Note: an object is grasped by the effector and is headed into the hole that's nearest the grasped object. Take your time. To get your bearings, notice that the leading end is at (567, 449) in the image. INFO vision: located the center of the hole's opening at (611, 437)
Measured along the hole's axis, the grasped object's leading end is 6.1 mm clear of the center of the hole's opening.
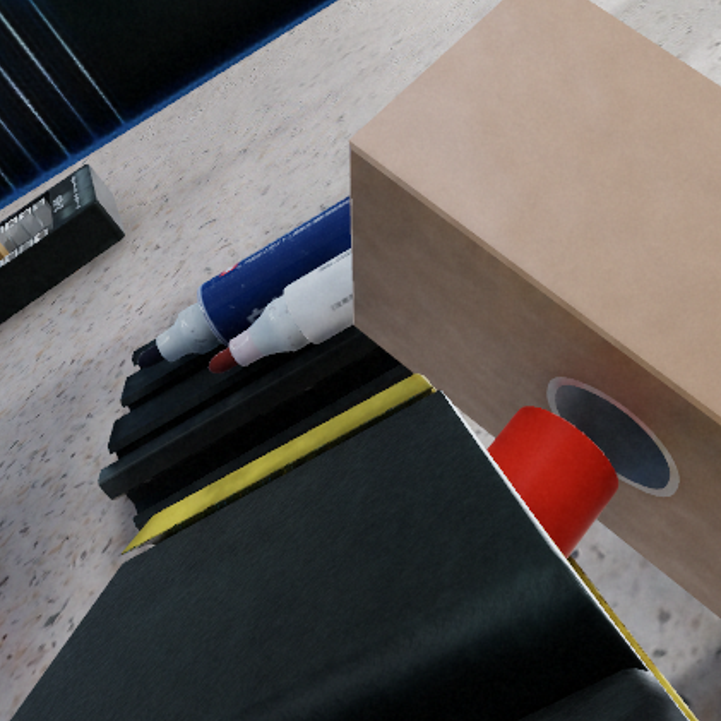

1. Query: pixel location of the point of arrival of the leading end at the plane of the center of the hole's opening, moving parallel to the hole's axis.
(596, 413)
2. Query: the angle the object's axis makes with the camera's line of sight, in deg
69
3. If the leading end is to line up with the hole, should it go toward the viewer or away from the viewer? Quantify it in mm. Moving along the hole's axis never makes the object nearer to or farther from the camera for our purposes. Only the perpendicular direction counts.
2.8 mm away
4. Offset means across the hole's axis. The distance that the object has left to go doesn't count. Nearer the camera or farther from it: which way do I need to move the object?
Farther from it.
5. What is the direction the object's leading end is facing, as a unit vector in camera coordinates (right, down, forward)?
[0.60, -0.62, 0.50]
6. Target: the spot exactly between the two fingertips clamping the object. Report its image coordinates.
(486, 504)
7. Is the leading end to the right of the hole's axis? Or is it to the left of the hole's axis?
left
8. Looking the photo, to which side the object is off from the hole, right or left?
Left
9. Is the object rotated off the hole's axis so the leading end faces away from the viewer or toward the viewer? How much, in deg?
1° away
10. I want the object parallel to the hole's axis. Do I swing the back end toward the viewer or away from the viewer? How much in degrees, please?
1° away
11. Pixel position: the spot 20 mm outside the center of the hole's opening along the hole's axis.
(515, 560)
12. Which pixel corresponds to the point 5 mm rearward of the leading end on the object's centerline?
(543, 480)
